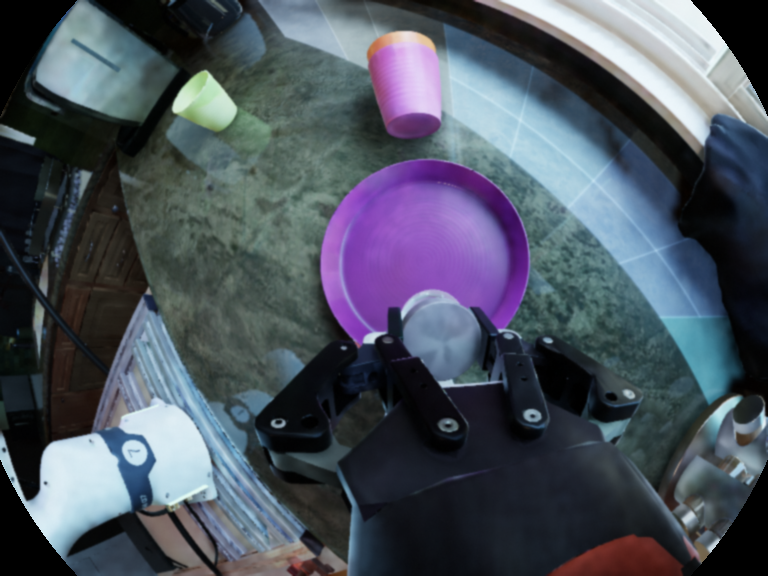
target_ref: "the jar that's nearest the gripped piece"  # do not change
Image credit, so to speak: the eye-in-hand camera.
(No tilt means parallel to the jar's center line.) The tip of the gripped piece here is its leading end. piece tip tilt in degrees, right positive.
-14
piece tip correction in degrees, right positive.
14
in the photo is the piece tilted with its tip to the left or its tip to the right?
left
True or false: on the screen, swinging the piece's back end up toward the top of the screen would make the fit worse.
False
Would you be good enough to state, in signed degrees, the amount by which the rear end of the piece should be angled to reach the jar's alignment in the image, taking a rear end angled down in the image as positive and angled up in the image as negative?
-10°
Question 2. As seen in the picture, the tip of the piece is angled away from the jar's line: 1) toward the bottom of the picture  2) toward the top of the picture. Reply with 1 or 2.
2
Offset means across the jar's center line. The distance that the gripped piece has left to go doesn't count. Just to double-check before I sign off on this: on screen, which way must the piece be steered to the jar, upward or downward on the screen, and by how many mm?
Upward, 6.2 mm
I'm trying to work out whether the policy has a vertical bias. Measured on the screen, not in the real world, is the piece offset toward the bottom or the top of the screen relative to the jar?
Bottom
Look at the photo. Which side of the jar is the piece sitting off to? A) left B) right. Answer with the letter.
B
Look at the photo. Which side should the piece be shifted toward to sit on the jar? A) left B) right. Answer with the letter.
A
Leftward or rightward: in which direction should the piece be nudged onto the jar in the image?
Leftward
